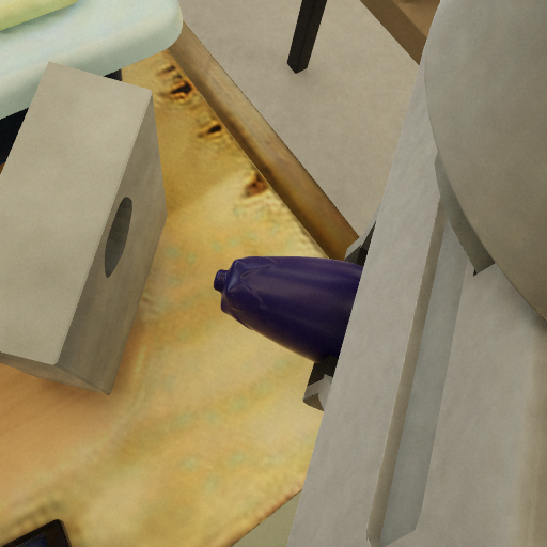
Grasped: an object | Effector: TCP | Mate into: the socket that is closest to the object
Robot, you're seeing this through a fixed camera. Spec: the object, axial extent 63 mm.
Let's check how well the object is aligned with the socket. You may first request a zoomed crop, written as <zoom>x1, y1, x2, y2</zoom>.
<zoom>80, 40, 420, 380</zoom>
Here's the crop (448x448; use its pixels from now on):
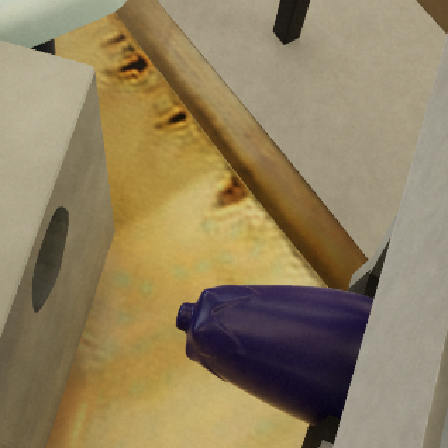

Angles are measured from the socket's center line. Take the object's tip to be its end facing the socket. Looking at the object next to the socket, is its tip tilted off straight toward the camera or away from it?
Its tip is tilted off toward the camera.

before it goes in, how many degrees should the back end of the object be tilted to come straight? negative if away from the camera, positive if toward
+2°

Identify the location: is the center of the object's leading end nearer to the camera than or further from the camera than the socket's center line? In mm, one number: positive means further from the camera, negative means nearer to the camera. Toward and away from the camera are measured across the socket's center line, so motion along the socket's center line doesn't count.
10.7

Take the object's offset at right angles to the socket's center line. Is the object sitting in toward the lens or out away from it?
out

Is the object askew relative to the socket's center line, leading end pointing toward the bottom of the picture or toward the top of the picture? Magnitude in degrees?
Up, 1 degree

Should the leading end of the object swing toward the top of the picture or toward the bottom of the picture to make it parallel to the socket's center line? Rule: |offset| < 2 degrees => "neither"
neither
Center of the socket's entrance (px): (50, 258)
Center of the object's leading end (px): (177, 314)
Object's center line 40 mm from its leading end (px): (328, 356)
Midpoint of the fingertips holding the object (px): (346, 385)
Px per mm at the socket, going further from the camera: 1.0
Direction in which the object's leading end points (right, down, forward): [-0.96, -0.27, -0.10]
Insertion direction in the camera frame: [-0.97, -0.26, -0.06]
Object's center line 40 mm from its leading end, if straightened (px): (330, 354)
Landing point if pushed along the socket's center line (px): (54, 282)
